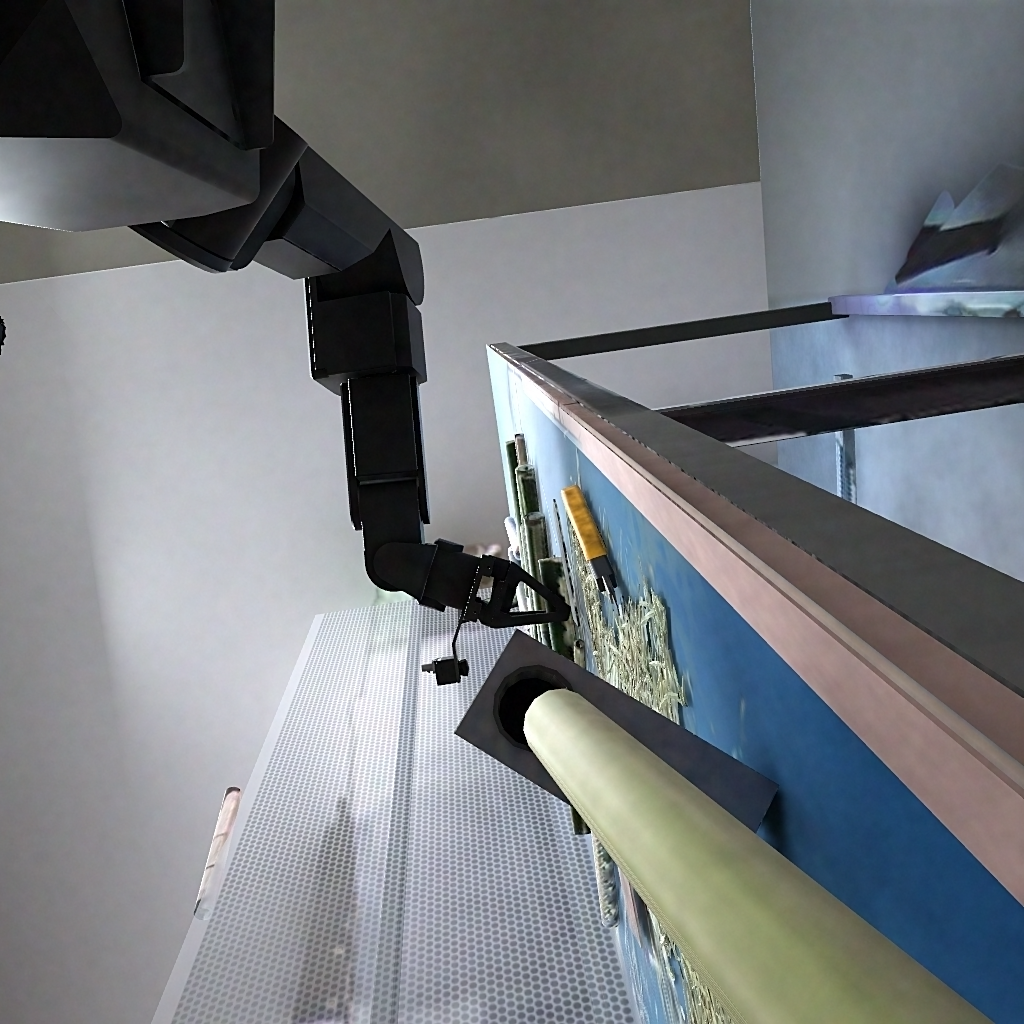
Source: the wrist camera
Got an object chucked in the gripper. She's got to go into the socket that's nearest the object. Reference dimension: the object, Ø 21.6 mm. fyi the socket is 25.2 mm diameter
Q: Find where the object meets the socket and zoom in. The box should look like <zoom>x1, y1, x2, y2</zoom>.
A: <zoom>450, 600, 670, 820</zoom>
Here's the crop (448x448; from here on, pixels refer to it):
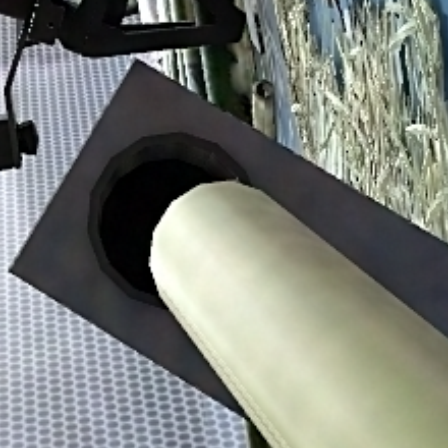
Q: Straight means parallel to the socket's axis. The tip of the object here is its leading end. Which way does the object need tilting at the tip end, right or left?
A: Right
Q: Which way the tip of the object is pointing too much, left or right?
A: It points too much to the left.
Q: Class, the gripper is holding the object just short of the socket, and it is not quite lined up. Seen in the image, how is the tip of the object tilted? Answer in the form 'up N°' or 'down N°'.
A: up 14.2°
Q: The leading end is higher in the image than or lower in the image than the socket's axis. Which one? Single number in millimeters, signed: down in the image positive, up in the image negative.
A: +6
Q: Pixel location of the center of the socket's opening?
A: (173, 219)
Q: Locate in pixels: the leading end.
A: (222, 254)
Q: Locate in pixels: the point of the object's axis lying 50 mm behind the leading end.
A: (318, 354)
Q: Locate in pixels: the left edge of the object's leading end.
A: (149, 257)
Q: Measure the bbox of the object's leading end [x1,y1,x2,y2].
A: [149, 181, 293, 328]
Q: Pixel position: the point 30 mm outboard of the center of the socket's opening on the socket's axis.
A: (180, 211)
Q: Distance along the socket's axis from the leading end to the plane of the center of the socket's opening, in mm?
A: Hard to tell from nearly end-on: roughly 15 to 44 mm. A side view would help.
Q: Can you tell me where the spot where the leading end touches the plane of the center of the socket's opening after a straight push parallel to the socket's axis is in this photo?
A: (211, 258)
